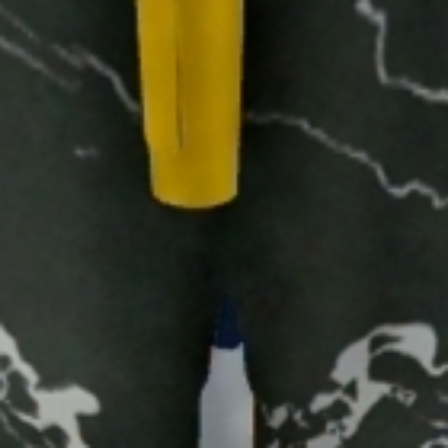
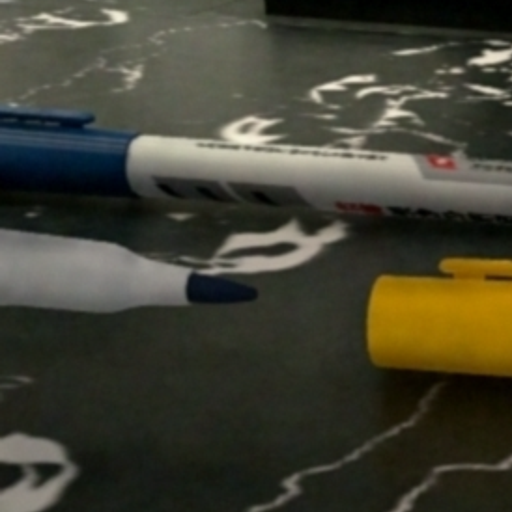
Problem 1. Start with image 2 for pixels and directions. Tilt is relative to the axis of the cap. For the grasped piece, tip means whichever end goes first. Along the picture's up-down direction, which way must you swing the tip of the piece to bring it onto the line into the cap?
Upward

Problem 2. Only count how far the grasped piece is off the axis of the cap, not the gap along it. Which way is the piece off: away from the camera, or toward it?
toward

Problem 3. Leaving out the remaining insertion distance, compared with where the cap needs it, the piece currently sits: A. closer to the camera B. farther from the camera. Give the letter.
A

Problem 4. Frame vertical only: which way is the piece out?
Toward the top

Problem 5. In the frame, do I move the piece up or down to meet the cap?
down
